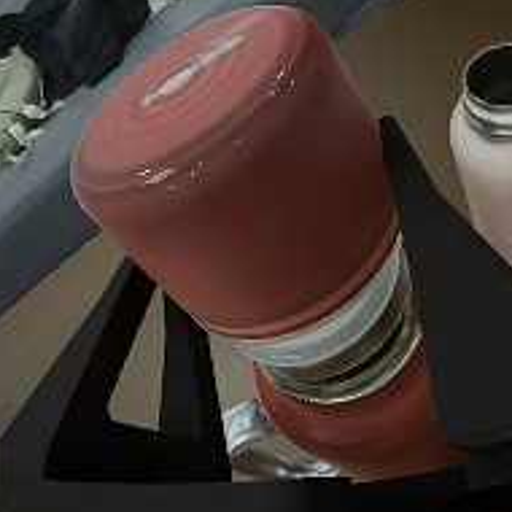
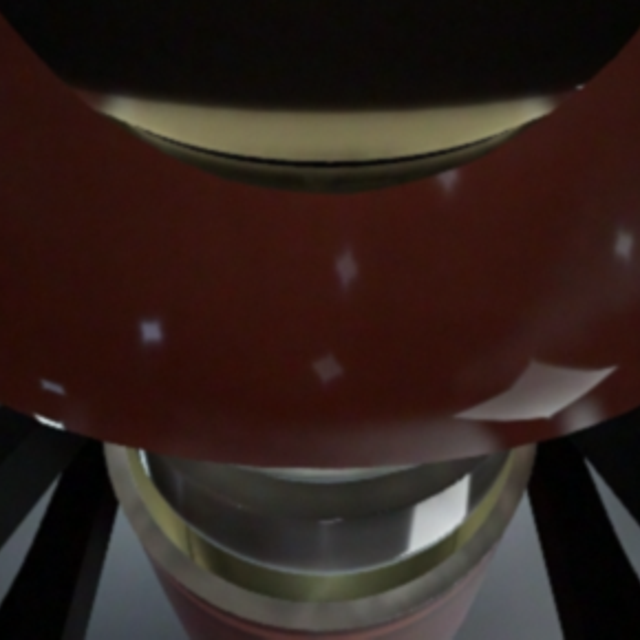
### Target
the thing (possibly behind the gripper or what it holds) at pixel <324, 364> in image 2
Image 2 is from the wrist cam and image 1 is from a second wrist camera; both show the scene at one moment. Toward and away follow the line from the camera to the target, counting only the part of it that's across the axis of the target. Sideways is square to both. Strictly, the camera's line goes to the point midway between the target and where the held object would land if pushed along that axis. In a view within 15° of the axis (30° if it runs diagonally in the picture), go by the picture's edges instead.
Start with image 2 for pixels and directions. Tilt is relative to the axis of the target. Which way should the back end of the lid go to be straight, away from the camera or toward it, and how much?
Toward the camera, 4 degrees.
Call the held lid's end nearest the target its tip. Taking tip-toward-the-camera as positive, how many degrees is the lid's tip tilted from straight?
4 degrees
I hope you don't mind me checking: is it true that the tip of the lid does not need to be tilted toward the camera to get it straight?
Yes
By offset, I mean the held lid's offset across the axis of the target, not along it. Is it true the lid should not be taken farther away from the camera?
Yes
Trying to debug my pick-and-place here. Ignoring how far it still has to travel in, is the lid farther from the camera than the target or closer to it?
Farther
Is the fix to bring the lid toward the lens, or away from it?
Toward the lens, 6.3 mm.
